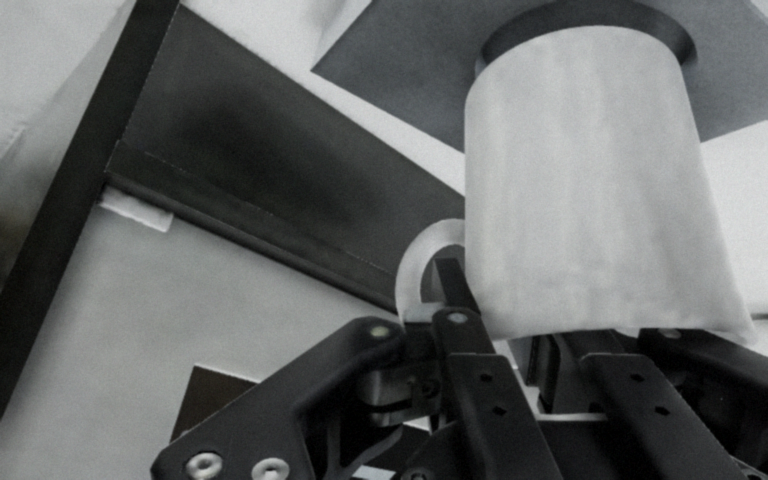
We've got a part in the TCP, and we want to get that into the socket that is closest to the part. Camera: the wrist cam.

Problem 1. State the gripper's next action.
Swing the part's rear end 10 degrees to the left and 3 degrees nearer to the camera, pivoting on its leading end. Move the part 3.7 mm to the right and 4.7 mm further from the camera. Then guide it straight in.
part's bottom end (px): (565, 89)
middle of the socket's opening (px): (578, 78)
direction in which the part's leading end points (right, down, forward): [0.01, -0.94, 0.35]
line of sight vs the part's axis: 56 degrees
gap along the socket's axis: 8.2 mm
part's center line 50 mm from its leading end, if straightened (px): (550, 234)
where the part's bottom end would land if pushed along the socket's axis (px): (567, 68)
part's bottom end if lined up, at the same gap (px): (576, 98)
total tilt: 11 degrees
